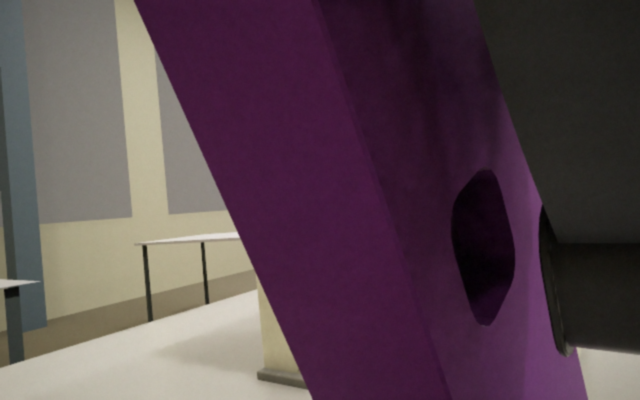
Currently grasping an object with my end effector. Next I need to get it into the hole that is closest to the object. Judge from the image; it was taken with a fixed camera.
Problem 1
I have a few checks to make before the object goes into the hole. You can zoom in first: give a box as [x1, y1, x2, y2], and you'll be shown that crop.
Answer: [260, 20, 640, 400]
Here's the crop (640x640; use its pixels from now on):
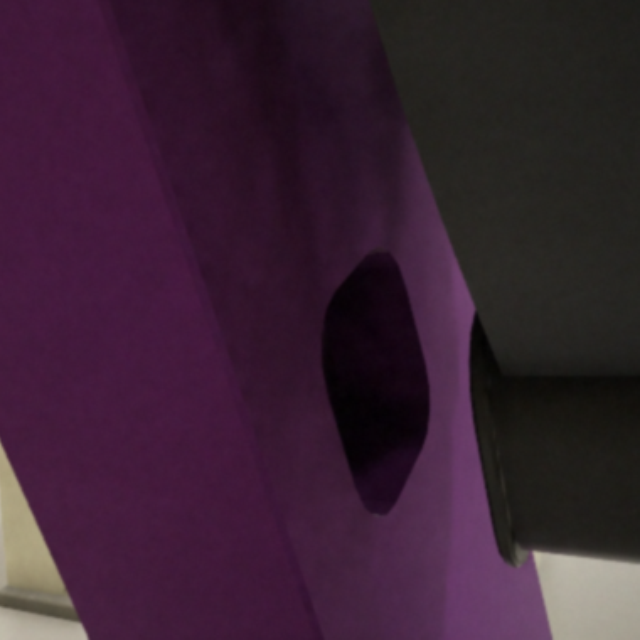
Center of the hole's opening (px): [382, 376]
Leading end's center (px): [492, 404]
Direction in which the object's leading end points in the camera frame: [-0.78, 0.07, 0.62]
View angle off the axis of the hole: 69°
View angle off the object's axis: 80°
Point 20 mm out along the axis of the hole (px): [583, 373]
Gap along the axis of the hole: 12 mm
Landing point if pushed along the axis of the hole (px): [375, 403]

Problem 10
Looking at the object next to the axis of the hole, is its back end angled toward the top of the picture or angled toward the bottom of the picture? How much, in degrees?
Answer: 0°

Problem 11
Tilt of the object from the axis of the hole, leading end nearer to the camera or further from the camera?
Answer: Nearer

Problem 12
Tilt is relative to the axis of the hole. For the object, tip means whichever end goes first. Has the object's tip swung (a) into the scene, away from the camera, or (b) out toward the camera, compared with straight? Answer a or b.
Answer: b
